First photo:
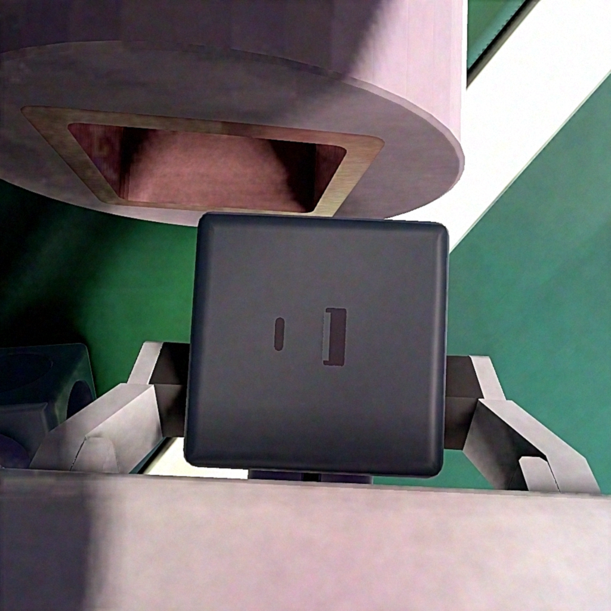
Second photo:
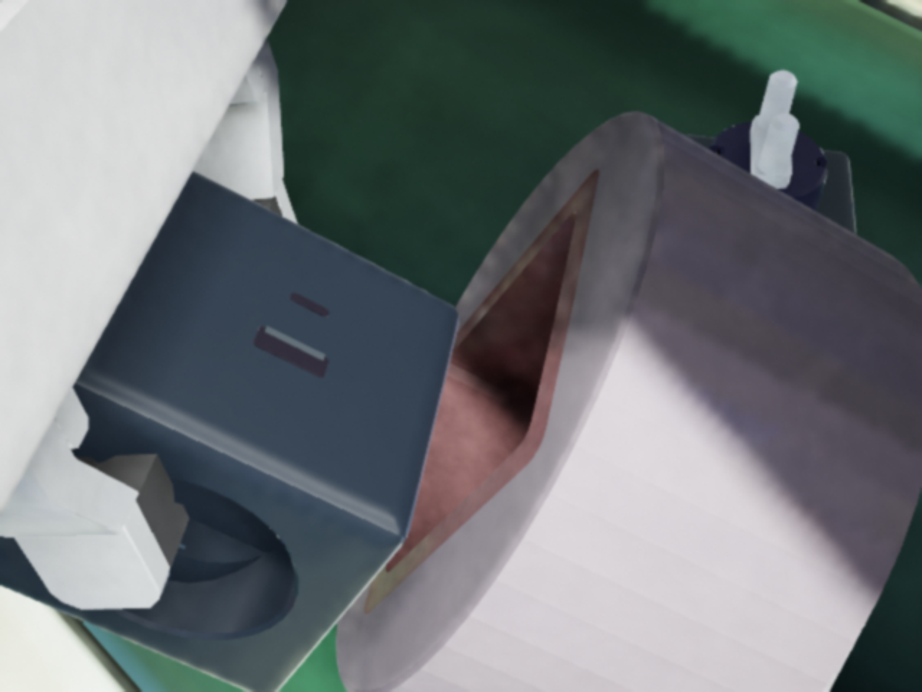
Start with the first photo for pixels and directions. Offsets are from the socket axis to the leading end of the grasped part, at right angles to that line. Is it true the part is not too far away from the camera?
No
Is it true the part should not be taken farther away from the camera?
Yes
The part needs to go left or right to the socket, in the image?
Left
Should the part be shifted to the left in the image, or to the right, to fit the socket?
It should be shifted to the left.
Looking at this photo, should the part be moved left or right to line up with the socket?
It should be moved left.
